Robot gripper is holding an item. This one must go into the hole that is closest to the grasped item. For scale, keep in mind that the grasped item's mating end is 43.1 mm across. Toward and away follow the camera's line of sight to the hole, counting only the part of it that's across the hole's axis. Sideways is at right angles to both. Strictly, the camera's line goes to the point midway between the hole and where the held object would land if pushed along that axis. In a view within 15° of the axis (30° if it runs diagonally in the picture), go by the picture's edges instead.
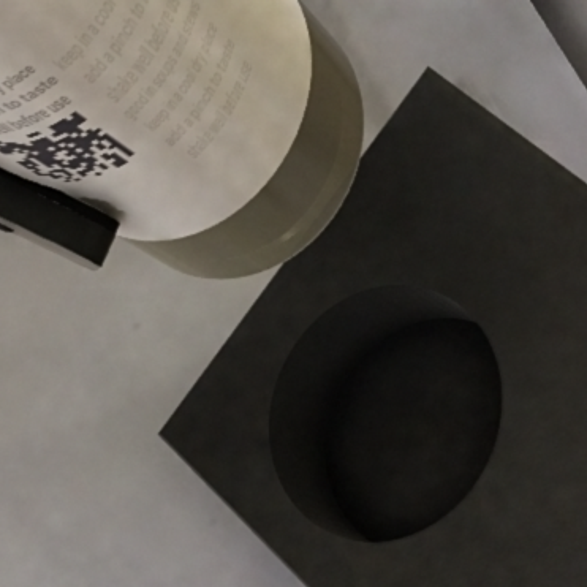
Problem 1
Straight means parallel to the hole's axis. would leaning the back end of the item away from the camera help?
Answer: yes
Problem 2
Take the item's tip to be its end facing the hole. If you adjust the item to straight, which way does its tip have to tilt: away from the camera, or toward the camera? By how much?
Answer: Toward the camera, 5 degrees
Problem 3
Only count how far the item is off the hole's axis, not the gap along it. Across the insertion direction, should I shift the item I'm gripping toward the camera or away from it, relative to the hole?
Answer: I should shift it toward the camera.
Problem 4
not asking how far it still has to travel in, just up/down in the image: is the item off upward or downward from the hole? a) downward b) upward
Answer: b
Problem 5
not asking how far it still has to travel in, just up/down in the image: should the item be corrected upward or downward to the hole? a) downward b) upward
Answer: a
